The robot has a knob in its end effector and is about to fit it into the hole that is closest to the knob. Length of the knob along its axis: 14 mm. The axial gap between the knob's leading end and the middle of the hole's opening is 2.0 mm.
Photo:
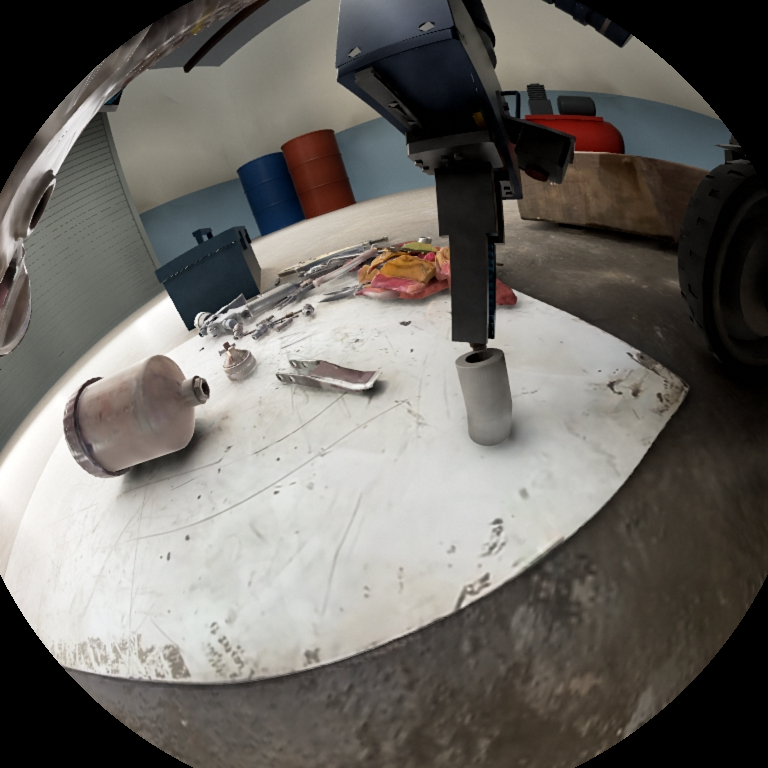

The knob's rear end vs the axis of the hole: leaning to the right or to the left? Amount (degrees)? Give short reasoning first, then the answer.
Leading end at (480, 349)
10 mm back along its center line: (474, 330)
If it were straight, that would be at (475, 330)
The difference has a component of 1.0 px to the left
At about 2.0 px/mm, that's 1.0 / 2.0 = 0.5 mm
Its rear end leans asin(0.5 / 10) = 3° that way, so its leading end points to the right
So: 3° left
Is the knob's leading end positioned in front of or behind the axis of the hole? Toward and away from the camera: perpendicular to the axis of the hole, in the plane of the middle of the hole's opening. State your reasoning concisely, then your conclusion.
Leading end at (480, 349), hole at (479, 356)
Gap along the axis ≈ 2.0 mm
Pushed straight in, it lands at (480, 353)
Its miss has a component of 3.2 px away from the viewer
Scale that way ≈ 0.65 px/mm
Offset = 3.2 / 0.65 = 4.9 mm
So: Behind
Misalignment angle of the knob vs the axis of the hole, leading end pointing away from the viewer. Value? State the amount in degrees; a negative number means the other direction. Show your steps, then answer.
Leading end at (480, 349)
10 mm back along its center line: (474, 330)
If it were straight, that would be at (475, 330)
The difference has a component of 1.1 px away from the viewer
At about 0.49 px/mm, that's 1.1 / 0.49 = 2.2 mm
Its rear end leans asin(2.2 / 10) = 13° that way, so its leading end points toward the viewer
So: -13
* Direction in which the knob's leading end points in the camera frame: [0.29, 0.95, 0.10]
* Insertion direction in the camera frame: [0.31, 0.89, 0.33]
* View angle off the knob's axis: 85°
